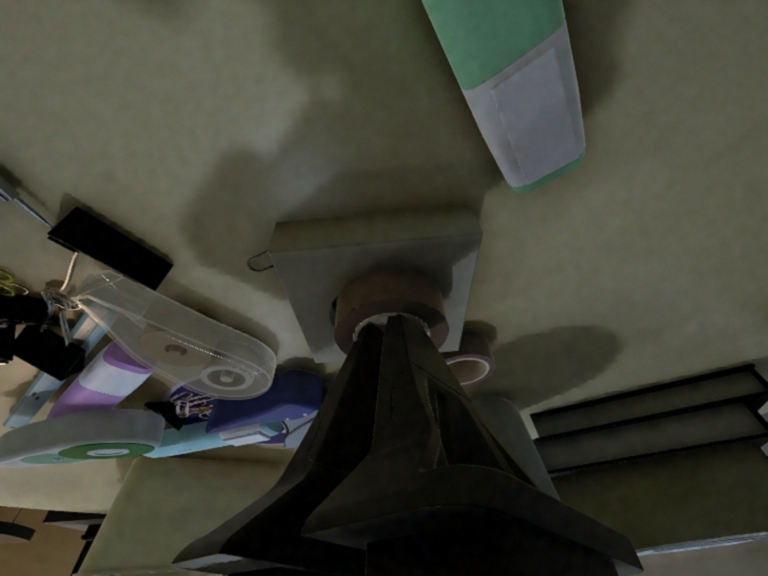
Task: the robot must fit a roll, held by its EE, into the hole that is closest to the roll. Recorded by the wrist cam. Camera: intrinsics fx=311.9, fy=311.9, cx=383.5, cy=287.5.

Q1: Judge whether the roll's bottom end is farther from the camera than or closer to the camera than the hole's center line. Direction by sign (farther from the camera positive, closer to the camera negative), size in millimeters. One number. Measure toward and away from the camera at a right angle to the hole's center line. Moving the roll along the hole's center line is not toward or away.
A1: -7.2
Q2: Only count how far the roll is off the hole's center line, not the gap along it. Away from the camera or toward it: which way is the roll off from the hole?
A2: toward
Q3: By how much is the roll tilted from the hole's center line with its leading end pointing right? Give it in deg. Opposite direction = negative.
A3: 1
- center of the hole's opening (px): (381, 315)
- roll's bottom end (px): (389, 306)
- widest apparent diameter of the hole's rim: 104 px
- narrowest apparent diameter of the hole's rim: 65 px
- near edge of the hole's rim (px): (377, 279)
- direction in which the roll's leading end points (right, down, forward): [-0.04, -0.72, 0.69]
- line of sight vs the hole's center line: 52°
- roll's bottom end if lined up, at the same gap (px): (381, 318)
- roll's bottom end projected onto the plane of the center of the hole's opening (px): (389, 303)
